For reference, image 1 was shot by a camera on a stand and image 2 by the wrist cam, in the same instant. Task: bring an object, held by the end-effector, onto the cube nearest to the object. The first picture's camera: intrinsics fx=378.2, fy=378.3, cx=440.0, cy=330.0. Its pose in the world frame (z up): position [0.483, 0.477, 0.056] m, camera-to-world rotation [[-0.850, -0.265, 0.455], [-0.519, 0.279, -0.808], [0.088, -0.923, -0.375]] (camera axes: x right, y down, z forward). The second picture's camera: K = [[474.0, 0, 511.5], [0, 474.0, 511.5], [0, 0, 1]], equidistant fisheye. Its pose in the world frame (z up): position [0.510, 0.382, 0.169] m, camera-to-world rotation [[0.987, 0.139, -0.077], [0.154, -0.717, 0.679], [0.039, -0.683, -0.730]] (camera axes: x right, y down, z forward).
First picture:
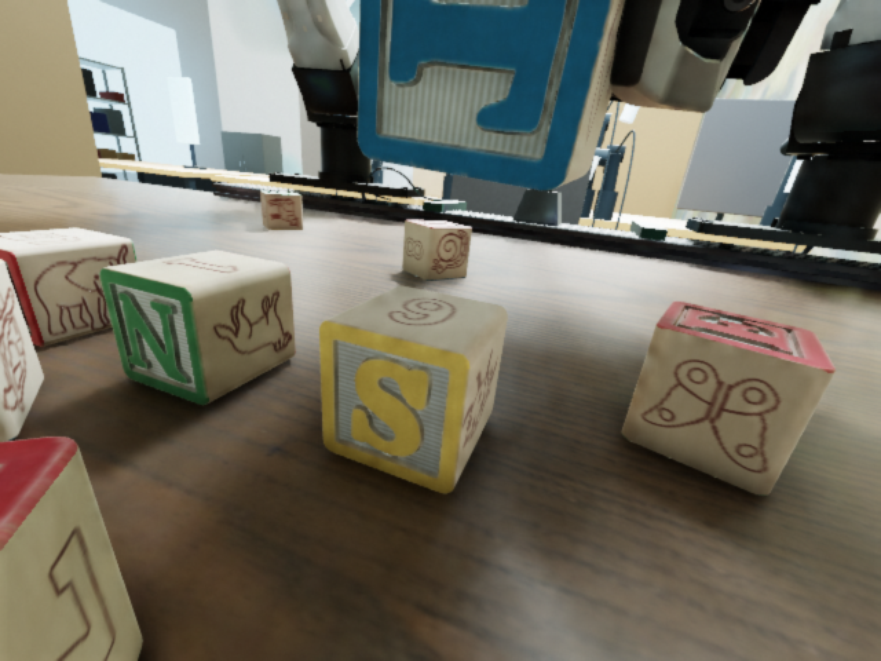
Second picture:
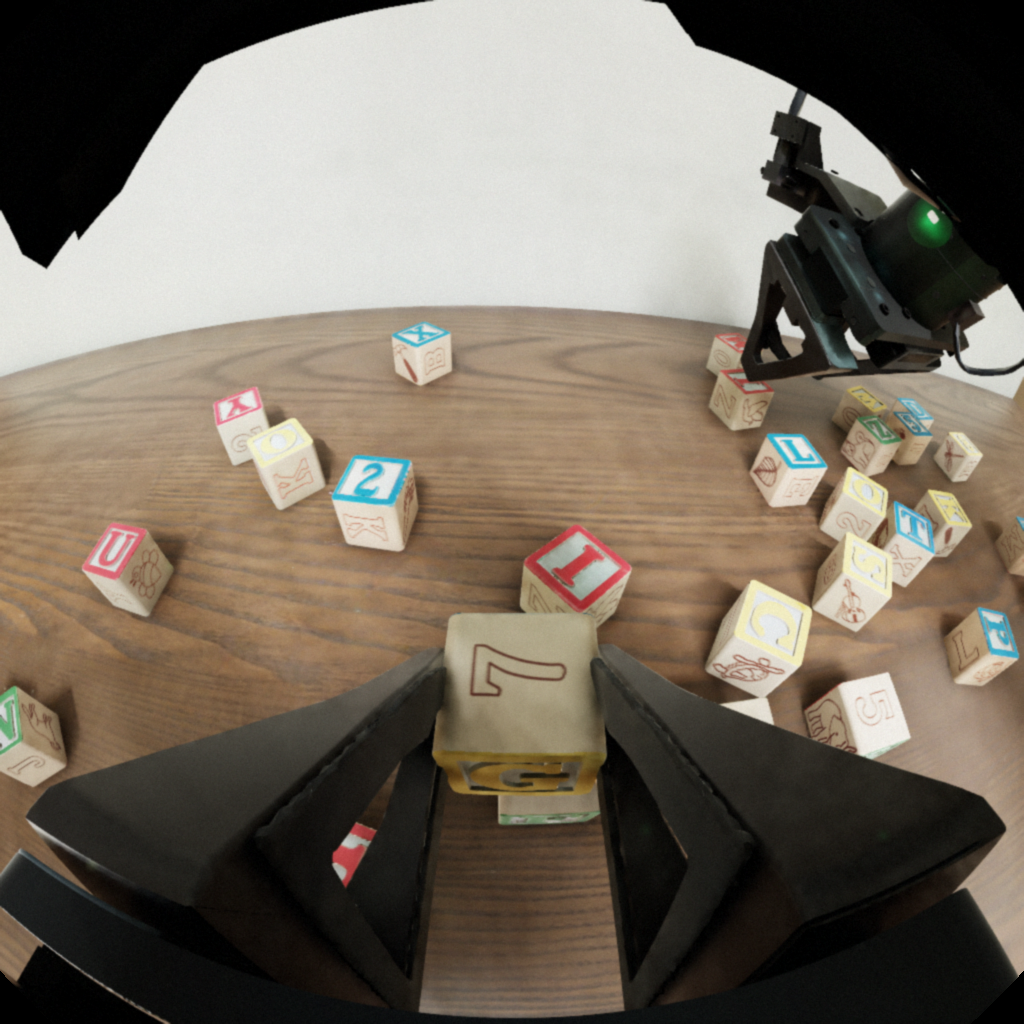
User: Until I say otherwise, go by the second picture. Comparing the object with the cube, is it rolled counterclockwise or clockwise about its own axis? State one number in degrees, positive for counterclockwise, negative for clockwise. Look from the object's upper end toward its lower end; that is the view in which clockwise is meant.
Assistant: -2
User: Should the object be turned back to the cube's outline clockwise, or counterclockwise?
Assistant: counterclockwise
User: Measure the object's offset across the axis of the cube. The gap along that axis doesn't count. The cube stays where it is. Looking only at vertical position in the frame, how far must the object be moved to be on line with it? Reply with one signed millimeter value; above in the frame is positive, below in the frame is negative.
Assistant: -1.4 mm
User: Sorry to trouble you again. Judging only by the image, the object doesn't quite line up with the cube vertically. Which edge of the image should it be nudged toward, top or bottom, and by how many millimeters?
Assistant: Bottom, 1.4 mm
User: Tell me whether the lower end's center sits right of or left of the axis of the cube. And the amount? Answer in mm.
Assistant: 9.7 mm left
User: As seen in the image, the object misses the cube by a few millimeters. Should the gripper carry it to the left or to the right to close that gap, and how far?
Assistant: To the right, 9.7 mm
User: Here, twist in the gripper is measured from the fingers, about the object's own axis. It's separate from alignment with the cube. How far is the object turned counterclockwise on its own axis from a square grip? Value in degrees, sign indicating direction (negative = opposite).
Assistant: -1
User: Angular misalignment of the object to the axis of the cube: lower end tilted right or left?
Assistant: right
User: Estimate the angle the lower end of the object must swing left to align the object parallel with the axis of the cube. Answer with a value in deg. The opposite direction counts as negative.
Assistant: 4
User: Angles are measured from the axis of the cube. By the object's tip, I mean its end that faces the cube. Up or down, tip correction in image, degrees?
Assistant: Up 5°
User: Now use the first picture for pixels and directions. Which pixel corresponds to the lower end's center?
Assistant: (485, 170)
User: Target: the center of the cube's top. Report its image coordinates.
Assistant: (424, 311)
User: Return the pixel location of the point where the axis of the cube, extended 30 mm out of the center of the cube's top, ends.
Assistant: (436, 150)
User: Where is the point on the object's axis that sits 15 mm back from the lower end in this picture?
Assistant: (503, 62)
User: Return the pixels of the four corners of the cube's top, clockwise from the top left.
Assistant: (318, 318), (396, 283), (508, 305), (467, 355)
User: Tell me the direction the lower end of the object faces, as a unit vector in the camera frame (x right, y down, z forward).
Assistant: [-0.12, 0.88, 0.47]
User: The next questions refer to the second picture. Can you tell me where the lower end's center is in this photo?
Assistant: (523, 735)
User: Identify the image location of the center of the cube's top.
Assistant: (551, 765)
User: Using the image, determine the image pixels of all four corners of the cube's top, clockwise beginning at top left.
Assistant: (500, 717), (595, 715), (604, 811), (501, 816)
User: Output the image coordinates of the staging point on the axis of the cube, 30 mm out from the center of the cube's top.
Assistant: (565, 737)
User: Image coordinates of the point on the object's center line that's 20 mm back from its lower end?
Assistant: (521, 701)
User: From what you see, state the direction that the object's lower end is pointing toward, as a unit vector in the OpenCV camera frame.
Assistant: [0.04, 0.74, 0.67]
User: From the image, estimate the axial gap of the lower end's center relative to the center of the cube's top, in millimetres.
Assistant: 27.4
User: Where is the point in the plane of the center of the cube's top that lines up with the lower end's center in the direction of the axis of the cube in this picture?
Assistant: (517, 760)
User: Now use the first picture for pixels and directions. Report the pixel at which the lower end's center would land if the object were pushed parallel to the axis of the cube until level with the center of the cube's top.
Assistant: (466, 323)
